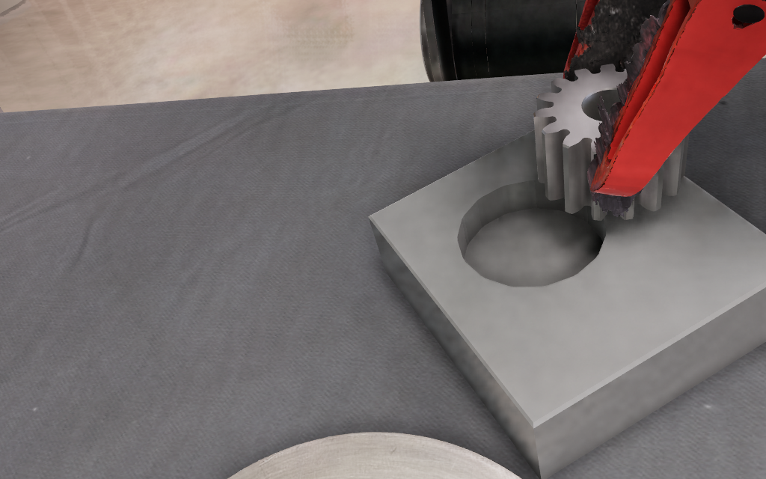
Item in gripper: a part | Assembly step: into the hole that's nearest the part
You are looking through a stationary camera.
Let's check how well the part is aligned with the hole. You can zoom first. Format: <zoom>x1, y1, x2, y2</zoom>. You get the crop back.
<zoom>326, 0, 766, 440</zoom>
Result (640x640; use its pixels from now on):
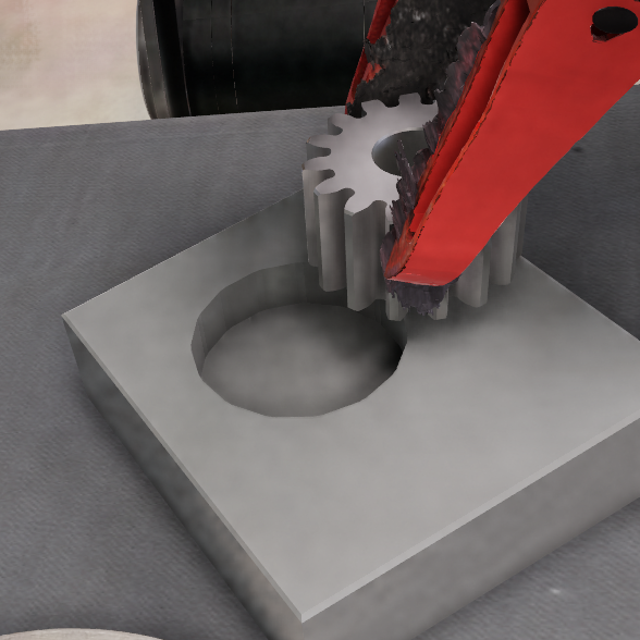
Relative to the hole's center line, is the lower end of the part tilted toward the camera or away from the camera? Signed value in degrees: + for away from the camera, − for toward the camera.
-1
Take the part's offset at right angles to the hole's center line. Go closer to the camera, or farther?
Closer.
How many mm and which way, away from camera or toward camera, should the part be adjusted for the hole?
17 mm toward the camera.
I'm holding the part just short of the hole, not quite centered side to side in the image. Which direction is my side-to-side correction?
Leftward.
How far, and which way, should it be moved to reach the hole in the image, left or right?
24 mm left
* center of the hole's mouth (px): (296,335)
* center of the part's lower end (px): (412,250)
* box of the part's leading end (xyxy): [308, 187, 521, 322]
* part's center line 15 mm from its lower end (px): (413,194)
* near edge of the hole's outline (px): (297,418)
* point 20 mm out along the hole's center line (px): (288,264)
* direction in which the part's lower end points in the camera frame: [0.19, 0.69, 0.70]
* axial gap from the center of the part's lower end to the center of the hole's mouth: 5 mm
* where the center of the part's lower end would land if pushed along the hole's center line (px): (412,269)
